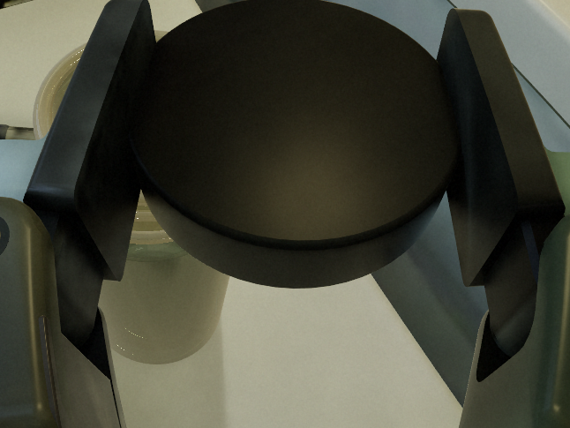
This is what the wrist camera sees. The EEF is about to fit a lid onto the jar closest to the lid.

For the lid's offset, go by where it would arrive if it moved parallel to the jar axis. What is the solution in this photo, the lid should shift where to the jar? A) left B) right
A
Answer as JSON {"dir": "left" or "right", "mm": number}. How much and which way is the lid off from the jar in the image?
{"dir": "right", "mm": 27}
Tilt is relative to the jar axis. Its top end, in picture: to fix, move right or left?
right
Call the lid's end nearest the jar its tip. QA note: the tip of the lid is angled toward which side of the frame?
Right
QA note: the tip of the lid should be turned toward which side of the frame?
Left
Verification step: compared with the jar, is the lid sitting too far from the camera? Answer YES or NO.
NO
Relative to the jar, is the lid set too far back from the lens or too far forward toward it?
Too far forward toward the lens, 13 mm.
